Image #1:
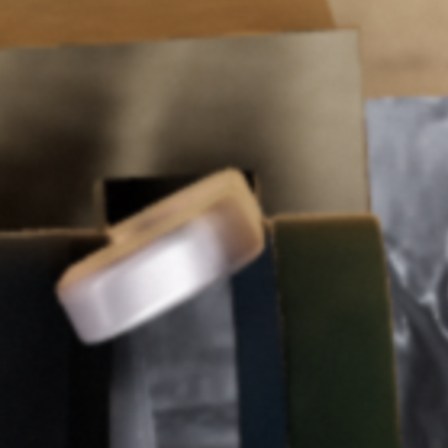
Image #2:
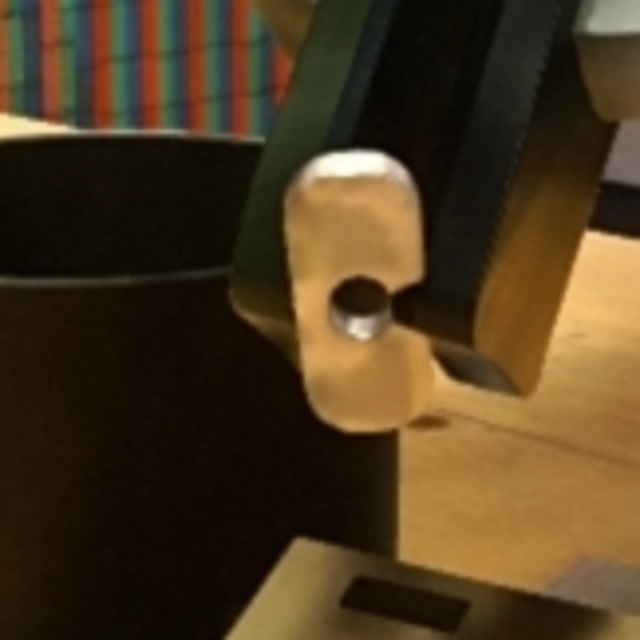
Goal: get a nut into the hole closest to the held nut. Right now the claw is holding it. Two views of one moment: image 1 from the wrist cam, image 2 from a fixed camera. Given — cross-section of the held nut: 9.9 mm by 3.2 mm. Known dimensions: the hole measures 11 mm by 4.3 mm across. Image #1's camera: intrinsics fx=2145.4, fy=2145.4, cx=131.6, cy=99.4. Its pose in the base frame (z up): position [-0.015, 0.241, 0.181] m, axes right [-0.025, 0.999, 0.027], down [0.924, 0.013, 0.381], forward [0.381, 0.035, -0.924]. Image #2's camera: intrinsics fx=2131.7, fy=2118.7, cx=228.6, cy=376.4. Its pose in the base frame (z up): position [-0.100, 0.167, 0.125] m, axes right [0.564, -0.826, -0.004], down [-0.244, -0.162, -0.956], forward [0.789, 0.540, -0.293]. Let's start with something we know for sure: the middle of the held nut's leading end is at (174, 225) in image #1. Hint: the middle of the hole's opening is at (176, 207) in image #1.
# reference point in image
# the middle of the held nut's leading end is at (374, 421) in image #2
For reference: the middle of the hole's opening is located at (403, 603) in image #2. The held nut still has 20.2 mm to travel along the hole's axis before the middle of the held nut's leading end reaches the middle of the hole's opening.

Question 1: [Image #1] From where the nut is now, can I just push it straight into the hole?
No. Twist the nut 25 deg clockwise, as seen from its back end. Then push it straight in.
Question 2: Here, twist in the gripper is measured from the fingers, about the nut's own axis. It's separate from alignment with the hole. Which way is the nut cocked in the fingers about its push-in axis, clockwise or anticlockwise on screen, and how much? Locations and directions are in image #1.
anticlockwise, 25°
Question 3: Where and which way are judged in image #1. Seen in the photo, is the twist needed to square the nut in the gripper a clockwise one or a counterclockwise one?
It's a clockwise twist.
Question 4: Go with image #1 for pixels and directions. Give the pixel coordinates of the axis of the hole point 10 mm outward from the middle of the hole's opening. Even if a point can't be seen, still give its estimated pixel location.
(174, 219)
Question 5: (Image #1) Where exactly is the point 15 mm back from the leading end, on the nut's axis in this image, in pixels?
(163, 255)
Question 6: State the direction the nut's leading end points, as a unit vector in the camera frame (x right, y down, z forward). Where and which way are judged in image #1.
[0.05, -0.04, 1.00]
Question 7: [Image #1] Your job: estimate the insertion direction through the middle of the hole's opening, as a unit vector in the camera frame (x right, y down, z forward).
[0.04, -0.02, 1.00]
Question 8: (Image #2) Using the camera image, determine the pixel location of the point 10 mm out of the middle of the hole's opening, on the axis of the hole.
(391, 515)
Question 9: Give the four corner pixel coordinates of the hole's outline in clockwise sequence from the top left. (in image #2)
(356, 573), (473, 601), (453, 635), (335, 606)
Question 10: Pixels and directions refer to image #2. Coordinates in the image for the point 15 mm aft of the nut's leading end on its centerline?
(357, 264)
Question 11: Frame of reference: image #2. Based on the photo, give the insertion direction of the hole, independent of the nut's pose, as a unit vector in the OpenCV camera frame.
[0.15, 0.79, 0.59]
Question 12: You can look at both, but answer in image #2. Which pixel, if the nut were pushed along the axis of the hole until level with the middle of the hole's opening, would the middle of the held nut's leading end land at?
(400, 606)
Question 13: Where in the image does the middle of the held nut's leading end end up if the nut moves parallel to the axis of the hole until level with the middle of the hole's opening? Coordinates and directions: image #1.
(178, 201)
